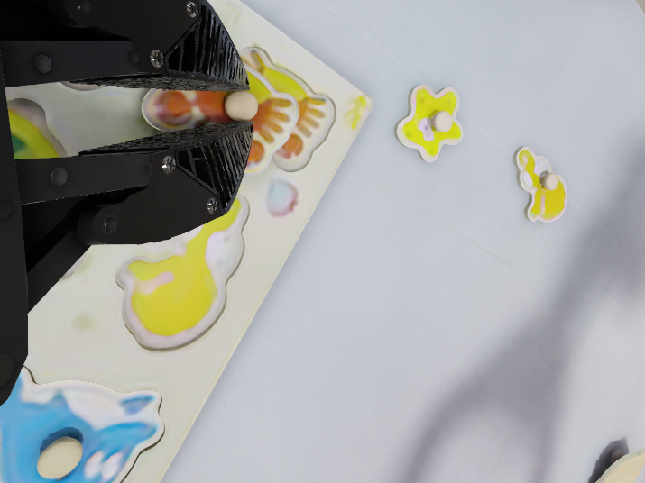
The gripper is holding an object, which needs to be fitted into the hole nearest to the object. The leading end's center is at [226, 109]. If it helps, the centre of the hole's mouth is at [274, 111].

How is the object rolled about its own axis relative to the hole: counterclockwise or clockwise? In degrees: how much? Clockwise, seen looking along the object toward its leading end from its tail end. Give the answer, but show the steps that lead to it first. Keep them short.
Across its leading end, its midline runs from [196, 151] to [254, 70]
Matched to the hole, that would run from [196, 151] to [254, 69]
So it's rolled about 0°
=> 0 degrees

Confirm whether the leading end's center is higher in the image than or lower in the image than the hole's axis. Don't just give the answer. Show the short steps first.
Leading end at [226, 109], hole at [274, 111]
Gap along the axis ≈ 12.0 mm
Pushed straight in, it lands at [220, 109]
Its miss has a component of 2.2 px up in the image
Scale that way ≈ 2.11 px/mm
Offset = 2.2 / 2.11 = 1.0 mm
=> Higher

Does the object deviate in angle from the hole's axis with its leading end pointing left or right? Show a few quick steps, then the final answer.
Leading end at [226, 109]
10 mm back along its center line: [235, 109]
If it were straight, that would be at [232, 109]
The difference has a component of 3.0 px right
At about 2.54 px/mm, that's 3.0 / 2.54 = 1.2 mm
Its tail end leans asin(1.2 / 10) = 7° that way, so its leading end points left
=> Left

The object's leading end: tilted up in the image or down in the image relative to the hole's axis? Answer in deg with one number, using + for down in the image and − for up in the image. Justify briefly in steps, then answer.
Leading end at [226, 109]
10 mm back along its center line: [235, 109]
If it were straight, that would be at [232, 109]
The difference has a component of 0.1 px down in the image
At about 2.38 px/mm, that's 0.1 / 2.38 = 0.0 mm
Its tail end leans asin(0.0 / 10) = 0° that way
=> 0

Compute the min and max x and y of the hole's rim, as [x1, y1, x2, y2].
[202, 47, 336, 171]

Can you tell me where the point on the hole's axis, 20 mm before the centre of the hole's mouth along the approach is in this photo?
[287, 111]

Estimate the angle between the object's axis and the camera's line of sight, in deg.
19 degrees

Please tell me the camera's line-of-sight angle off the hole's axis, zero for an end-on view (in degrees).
17 degrees
